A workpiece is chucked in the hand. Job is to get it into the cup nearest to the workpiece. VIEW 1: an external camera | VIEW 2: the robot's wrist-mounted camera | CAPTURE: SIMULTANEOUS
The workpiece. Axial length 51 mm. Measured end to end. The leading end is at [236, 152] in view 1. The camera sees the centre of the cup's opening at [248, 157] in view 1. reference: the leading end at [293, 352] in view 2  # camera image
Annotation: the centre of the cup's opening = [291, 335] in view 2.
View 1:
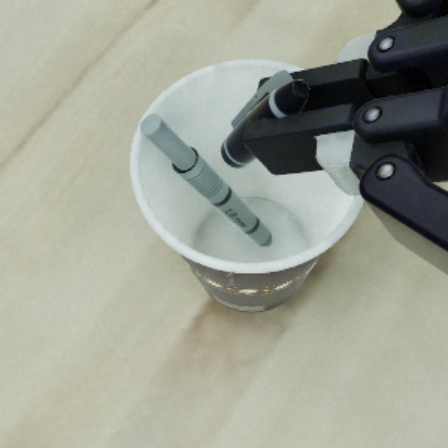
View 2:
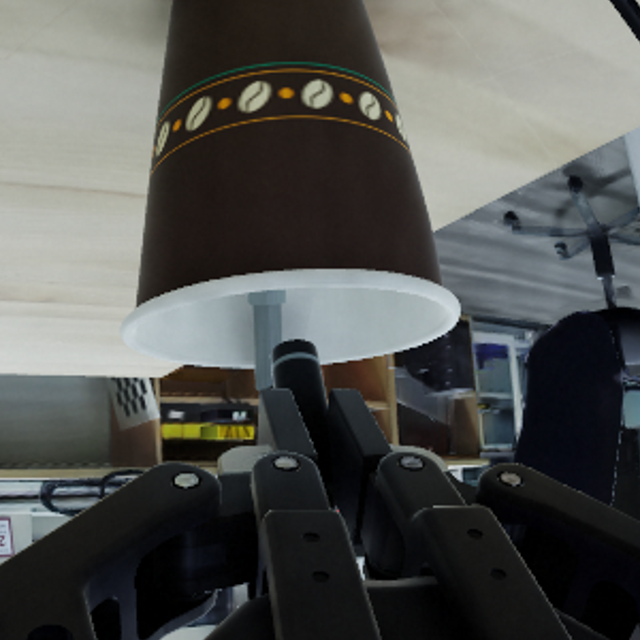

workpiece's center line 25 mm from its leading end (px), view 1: [264, 124]
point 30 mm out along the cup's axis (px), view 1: [247, 112]
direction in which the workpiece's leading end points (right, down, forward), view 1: [-0.36, 0.22, 0.91]
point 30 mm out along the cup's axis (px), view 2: [298, 450]
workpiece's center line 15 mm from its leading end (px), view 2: [300, 400]
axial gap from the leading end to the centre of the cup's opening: 3.8 mm
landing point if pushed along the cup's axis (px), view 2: [292, 339]
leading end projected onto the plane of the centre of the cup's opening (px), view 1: [237, 157]

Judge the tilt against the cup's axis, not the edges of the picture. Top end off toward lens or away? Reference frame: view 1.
toward

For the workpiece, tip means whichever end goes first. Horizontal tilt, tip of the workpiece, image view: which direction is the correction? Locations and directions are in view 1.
Right

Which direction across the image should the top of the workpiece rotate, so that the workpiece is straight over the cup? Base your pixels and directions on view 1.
Left

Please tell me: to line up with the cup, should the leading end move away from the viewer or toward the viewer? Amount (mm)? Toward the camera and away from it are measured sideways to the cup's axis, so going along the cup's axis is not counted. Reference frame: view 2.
4.4 mm toward

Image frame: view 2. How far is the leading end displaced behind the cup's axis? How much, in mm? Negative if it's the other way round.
4.4
